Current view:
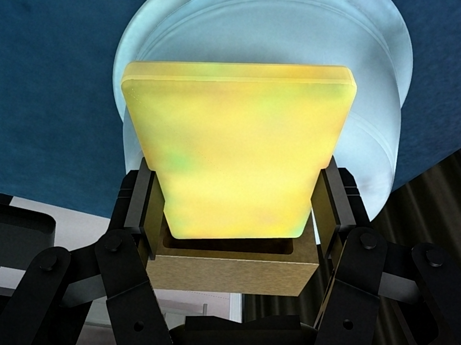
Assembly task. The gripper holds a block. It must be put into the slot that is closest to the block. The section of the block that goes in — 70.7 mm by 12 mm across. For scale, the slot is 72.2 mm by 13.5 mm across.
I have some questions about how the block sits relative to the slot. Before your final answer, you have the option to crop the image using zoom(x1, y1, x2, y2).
zoom(80, 0, 360, 280)
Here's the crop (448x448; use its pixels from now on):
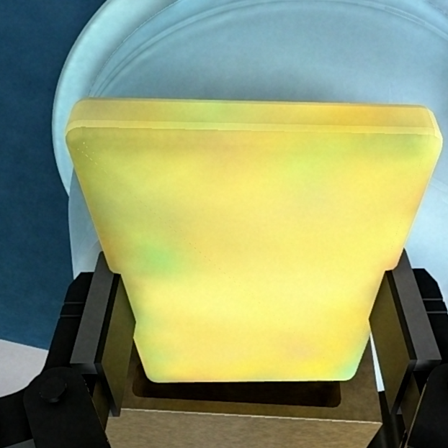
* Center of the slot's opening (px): (237, 384)
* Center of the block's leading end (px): (249, 368)
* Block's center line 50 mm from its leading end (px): (252, 284)
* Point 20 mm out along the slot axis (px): (240, 355)
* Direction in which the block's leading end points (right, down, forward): [0.00, 0.60, 0.80]
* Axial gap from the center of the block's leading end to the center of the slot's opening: 4.9 mm
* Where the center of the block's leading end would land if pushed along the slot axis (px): (248, 375)
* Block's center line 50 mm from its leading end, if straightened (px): (263, 280)
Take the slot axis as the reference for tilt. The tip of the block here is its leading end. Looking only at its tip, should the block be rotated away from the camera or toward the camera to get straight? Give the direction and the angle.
Toward the camera, 2°
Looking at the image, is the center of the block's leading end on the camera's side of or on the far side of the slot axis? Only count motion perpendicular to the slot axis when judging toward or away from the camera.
Far side
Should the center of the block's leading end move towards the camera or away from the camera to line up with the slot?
Towards
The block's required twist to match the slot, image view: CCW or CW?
CW
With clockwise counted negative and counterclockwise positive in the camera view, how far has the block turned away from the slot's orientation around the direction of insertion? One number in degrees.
+2°
